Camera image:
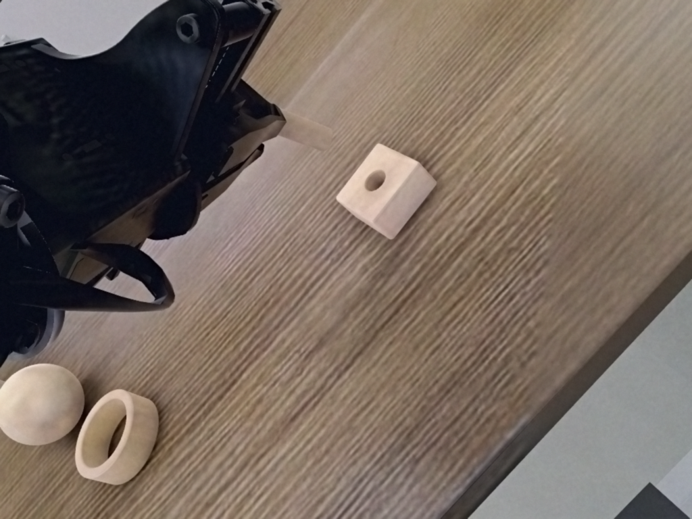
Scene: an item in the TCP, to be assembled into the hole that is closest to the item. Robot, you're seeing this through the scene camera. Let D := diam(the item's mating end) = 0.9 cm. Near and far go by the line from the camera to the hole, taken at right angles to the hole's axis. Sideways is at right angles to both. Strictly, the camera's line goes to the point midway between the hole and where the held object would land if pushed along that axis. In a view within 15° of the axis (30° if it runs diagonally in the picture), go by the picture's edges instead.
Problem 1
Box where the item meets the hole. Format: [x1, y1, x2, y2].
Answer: [260, 70, 410, 220]
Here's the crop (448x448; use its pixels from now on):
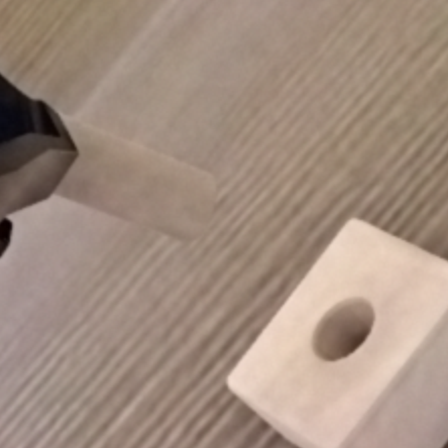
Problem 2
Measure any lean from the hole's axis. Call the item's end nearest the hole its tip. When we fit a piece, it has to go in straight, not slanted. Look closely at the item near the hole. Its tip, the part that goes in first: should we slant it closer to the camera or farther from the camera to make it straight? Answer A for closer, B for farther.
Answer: B
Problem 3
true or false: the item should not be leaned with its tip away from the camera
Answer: false
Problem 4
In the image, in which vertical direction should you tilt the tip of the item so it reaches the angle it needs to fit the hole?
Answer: Down
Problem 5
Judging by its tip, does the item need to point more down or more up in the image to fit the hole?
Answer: down
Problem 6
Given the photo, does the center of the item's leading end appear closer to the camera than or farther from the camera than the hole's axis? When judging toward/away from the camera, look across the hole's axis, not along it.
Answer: Closer
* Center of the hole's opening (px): (341, 327)
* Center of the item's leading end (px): (197, 208)
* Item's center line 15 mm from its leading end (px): (92, 167)
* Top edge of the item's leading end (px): (213, 175)
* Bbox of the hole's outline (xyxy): [310, 296, 372, 358]
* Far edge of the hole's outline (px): (324, 311)
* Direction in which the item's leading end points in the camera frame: [0.81, 0.21, 0.56]
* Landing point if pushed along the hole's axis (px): (341, 348)
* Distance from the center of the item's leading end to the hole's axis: 3.7 mm
